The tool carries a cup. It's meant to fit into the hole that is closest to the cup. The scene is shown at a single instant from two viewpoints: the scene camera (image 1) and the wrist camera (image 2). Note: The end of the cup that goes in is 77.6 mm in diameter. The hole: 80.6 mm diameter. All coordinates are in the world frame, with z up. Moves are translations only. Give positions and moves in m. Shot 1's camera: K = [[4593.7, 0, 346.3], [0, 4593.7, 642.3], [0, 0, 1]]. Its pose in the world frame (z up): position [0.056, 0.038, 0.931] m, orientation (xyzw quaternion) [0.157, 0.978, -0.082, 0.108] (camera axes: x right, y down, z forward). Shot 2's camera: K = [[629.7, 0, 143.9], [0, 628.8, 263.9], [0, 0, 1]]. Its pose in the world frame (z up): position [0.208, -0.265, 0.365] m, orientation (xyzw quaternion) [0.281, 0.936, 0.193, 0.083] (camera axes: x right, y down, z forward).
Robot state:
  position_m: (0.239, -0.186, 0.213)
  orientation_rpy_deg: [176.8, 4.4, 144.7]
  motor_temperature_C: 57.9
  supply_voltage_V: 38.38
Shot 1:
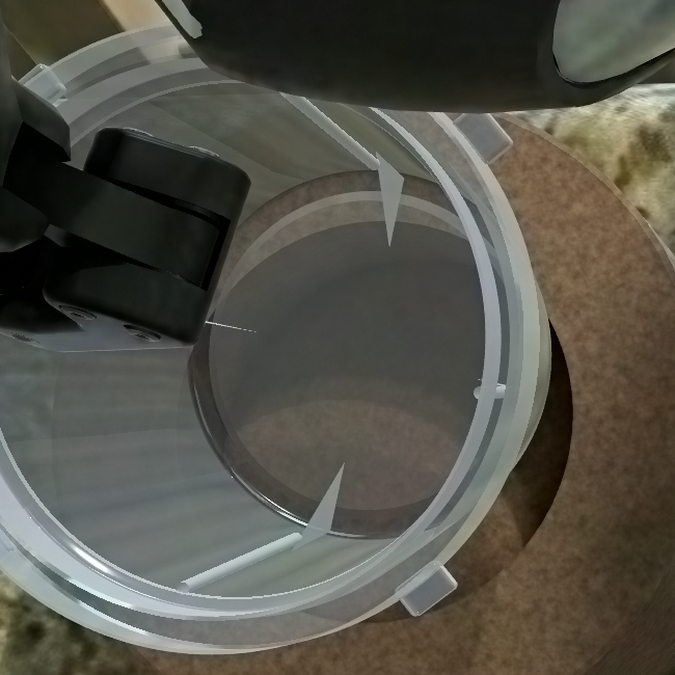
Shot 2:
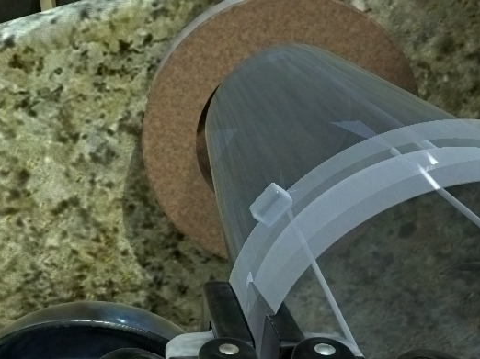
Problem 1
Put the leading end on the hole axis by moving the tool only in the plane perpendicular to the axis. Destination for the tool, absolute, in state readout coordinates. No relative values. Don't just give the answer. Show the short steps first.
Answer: Now at (0.239, -0.186, 0.213)
Move by (0.005, 0.010, 0.000)
x: 0.239 + 0.005 = 0.244
y: -0.186 + 0.010 = -0.176
z: 0.213 + 0.000 = 0.213
Final answer: (0.244, -0.176, 0.213)
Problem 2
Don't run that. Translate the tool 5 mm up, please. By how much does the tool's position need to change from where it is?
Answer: (0.000, 0.000, 0.005)
